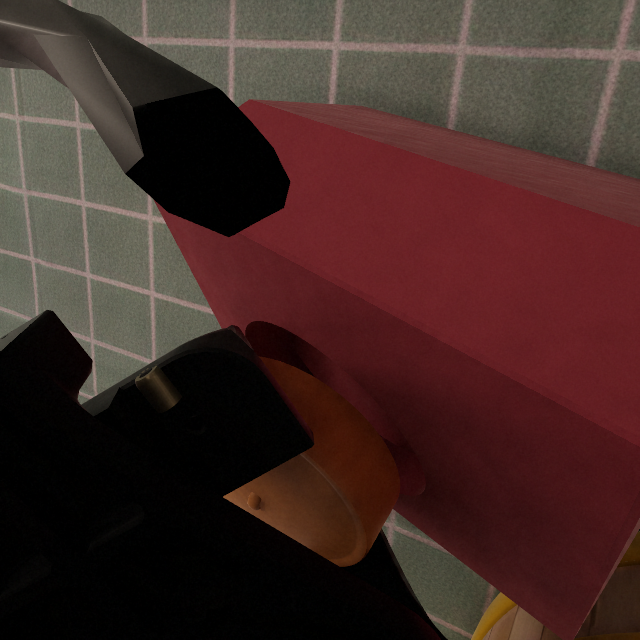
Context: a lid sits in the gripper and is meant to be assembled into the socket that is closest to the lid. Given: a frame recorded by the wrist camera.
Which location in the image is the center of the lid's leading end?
[300, 440]
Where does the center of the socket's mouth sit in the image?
[329, 410]
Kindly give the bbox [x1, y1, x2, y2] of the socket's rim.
[245, 320, 425, 495]
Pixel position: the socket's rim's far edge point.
[310, 430]
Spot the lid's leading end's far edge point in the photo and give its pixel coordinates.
[271, 475]
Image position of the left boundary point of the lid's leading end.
[216, 371]
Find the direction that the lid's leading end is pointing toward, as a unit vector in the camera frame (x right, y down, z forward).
[0.52, -0.59, 0.62]
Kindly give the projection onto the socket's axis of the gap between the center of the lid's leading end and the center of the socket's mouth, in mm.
11.1 mm
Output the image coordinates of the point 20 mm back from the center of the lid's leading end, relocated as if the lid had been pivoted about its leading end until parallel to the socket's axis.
[250, 494]
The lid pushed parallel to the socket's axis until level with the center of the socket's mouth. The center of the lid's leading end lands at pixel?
[326, 412]
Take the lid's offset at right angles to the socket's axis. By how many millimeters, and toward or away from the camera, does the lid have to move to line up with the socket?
3.0 mm toward the camera.
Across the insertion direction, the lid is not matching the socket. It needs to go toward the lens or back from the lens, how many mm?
Toward the lens, 3.0 mm.
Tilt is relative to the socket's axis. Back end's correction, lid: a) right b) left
b
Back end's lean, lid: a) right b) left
a
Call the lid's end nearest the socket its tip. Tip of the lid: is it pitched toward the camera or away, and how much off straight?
Away, 16°
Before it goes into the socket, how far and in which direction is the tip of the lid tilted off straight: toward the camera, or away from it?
16° away from the camera
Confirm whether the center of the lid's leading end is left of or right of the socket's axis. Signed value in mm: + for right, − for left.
0.0
